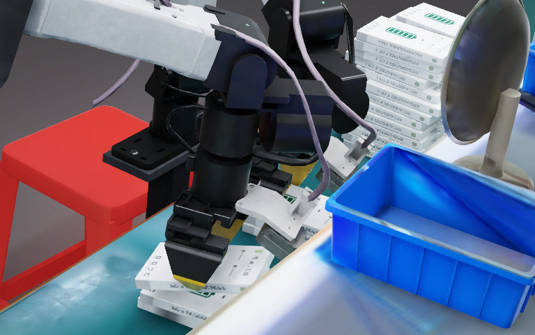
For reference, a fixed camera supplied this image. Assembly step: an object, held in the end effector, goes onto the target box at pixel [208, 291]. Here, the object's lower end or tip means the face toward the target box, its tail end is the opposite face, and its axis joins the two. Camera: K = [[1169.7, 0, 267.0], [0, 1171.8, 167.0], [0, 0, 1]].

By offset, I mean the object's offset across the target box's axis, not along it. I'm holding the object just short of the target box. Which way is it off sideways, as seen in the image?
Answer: Left.
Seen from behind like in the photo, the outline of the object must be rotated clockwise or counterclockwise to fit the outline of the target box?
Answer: clockwise
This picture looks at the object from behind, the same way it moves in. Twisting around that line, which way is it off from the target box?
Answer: Counterclockwise.
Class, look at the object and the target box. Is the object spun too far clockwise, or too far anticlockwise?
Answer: anticlockwise
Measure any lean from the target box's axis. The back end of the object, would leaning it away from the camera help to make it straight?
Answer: No
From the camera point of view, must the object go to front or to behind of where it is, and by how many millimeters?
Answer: To behind, 28.6 mm
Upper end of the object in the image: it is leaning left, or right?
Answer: left
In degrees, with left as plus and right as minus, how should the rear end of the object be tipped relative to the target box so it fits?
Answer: -13.2°
